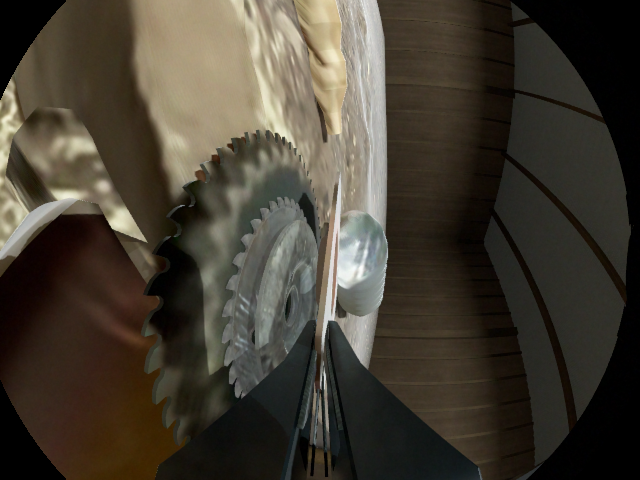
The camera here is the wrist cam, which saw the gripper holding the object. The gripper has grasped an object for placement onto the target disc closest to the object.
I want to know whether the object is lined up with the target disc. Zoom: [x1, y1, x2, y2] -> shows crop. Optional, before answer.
[130, 80, 520, 470]
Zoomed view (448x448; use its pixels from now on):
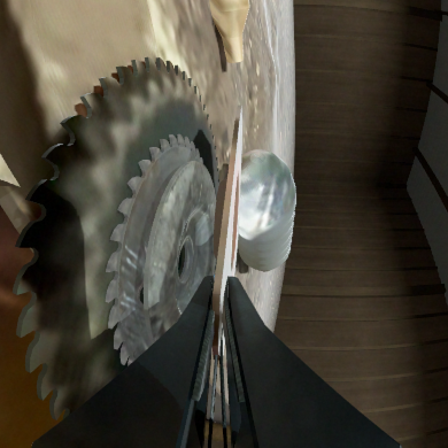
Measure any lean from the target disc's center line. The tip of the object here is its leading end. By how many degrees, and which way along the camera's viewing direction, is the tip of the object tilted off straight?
7° toward the camera
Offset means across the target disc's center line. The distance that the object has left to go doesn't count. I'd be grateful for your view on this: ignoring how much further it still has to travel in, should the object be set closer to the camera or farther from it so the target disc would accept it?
closer
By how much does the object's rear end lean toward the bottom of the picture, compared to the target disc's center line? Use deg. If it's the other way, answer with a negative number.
0
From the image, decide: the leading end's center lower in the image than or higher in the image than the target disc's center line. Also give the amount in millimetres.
18.8 mm higher
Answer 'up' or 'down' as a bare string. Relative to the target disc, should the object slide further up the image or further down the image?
down
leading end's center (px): (218, 220)
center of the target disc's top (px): (197, 257)
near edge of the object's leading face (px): (214, 216)
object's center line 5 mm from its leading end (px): (228, 220)
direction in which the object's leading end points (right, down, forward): [-0.99, -0.06, 0.11]
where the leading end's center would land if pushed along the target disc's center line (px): (208, 219)
